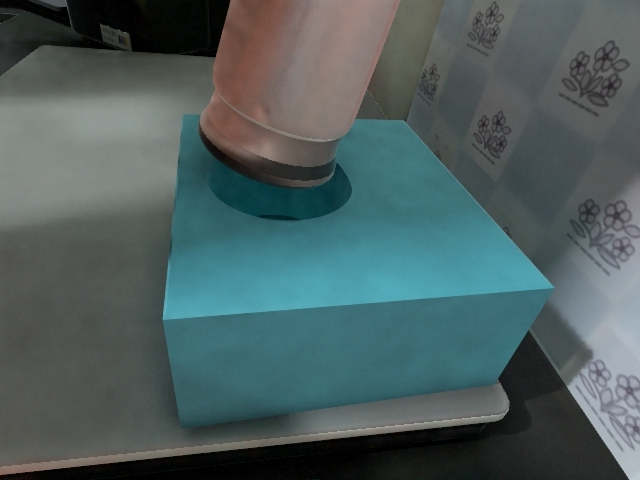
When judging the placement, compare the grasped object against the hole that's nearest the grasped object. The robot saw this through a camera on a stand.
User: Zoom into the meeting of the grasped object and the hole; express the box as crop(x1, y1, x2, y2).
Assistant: crop(110, 0, 450, 340)
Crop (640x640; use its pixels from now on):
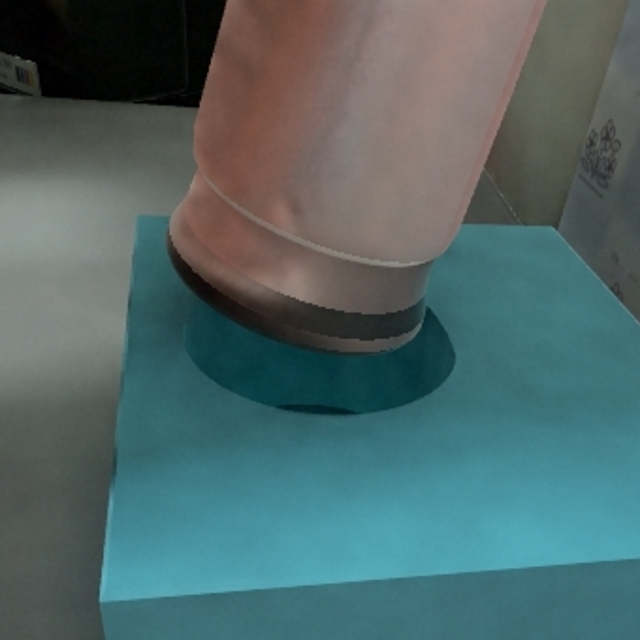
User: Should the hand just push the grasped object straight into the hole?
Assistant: Not yet. Tilt the grasped object's top 15° left, pivoting on its bottom. Move the grasped object 5 mm right and 6 mm toward the camera. Then push it straight in.
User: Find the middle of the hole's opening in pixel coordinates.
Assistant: x=322, y=333
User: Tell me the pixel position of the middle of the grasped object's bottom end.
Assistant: x=296, y=281
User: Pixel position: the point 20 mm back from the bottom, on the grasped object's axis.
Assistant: x=332, y=174
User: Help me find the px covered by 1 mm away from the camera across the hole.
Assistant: 2.8
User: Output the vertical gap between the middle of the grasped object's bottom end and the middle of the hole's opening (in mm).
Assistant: 7
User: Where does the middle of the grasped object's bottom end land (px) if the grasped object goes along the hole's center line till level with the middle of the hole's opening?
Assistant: x=295, y=314
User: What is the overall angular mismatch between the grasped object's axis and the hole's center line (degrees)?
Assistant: 15
